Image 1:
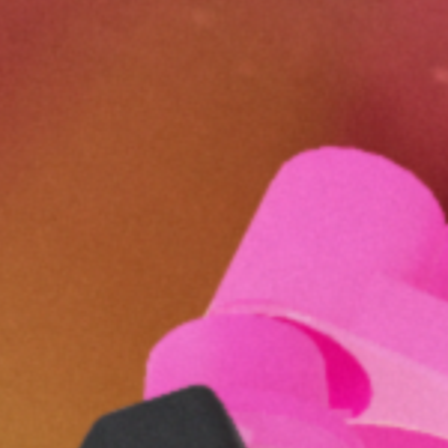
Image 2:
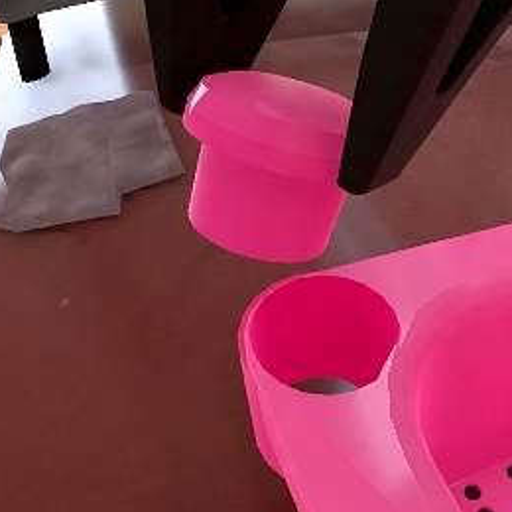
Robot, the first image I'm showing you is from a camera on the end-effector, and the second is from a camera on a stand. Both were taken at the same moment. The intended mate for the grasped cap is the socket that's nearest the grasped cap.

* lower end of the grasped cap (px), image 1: [235, 371]
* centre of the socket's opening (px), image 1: [289, 370]
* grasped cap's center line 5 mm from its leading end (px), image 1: [236, 404]
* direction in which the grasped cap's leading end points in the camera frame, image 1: [0.01, -0.70, 0.71]
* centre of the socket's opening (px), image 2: [325, 330]
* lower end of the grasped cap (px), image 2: [258, 224]
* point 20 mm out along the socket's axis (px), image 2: [329, 232]
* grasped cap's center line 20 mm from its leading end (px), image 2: [295, 101]
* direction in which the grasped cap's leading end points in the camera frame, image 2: [-0.32, 0.82, 0.47]
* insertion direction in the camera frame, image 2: [-0.06, 0.68, 0.73]
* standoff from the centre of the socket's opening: 12.2 mm
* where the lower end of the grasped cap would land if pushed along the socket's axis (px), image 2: [262, 279]
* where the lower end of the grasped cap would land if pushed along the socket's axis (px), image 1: [269, 298]
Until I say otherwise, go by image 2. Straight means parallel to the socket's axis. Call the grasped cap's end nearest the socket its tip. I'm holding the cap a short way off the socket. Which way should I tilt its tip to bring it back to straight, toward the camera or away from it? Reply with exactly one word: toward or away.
away
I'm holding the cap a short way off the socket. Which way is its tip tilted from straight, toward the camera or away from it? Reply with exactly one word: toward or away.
toward
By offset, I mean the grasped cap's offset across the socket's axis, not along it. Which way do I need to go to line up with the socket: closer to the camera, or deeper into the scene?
Closer to the camera.
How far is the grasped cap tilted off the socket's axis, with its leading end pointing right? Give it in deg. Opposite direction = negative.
-17
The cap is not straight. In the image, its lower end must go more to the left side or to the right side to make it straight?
right
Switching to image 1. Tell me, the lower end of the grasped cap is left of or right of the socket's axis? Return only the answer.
left
